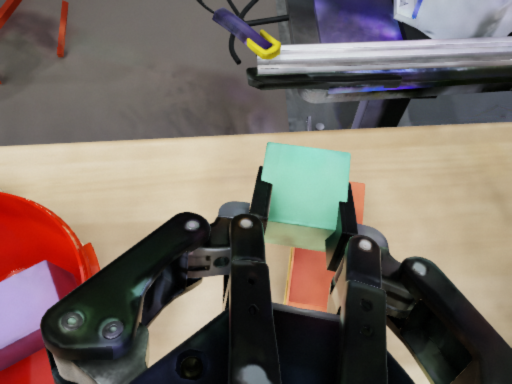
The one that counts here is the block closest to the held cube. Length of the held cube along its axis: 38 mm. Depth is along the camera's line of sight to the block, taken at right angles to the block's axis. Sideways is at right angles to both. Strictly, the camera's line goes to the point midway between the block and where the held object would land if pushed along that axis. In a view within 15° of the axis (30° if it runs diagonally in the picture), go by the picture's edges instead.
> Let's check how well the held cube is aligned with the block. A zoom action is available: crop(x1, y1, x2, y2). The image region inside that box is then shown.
crop(120, 84, 420, 384)
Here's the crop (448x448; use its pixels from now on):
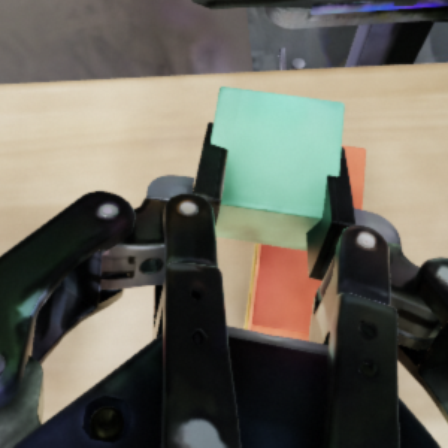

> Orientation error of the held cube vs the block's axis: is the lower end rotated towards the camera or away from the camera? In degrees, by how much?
Away, 3°

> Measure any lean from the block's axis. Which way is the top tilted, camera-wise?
Toward the camera.

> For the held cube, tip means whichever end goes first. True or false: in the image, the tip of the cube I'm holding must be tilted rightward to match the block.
True

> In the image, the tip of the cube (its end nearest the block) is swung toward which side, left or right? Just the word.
left

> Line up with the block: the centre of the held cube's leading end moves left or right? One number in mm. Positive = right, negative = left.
22

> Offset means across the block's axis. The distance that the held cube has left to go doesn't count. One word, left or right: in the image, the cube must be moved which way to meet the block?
right

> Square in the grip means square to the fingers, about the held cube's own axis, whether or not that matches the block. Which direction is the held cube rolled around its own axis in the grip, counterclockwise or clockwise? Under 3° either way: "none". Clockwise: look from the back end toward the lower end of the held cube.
none

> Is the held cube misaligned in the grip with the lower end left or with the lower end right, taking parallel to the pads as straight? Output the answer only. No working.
Right

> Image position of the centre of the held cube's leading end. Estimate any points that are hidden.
[260, 192]

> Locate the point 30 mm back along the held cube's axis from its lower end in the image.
[271, 161]

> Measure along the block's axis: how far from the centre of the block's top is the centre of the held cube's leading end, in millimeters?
27 mm

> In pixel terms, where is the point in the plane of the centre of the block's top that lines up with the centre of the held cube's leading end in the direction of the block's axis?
[255, 219]
